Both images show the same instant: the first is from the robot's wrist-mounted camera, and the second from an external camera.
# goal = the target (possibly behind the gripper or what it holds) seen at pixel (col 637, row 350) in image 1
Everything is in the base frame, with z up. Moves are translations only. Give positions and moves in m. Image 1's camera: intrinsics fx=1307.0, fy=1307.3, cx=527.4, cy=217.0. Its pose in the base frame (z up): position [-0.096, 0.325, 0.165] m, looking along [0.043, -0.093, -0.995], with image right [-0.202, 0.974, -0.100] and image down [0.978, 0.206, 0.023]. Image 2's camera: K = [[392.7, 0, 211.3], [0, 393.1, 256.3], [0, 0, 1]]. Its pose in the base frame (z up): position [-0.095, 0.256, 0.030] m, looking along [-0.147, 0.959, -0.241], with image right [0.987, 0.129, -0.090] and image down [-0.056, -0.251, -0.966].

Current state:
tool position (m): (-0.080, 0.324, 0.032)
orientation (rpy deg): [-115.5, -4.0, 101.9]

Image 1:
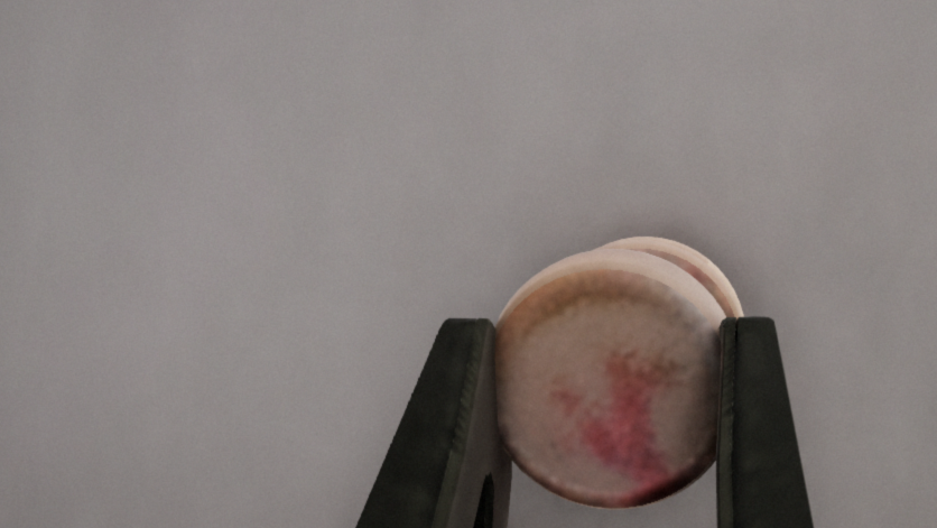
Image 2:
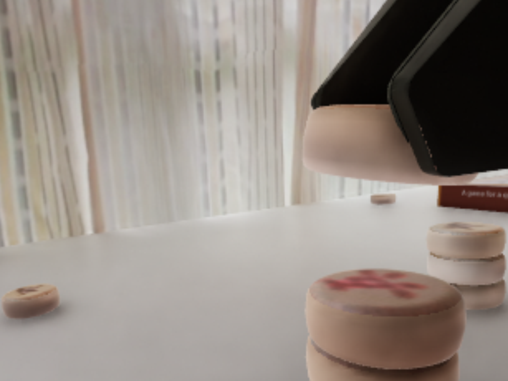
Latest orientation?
[-115.5, -4.0, 101.9]

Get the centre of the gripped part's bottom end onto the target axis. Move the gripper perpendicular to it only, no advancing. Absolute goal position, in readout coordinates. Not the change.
(-0.079, 0.326, 0.032)

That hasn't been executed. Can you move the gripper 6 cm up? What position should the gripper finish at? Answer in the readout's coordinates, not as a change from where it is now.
(-0.080, 0.324, 0.092)
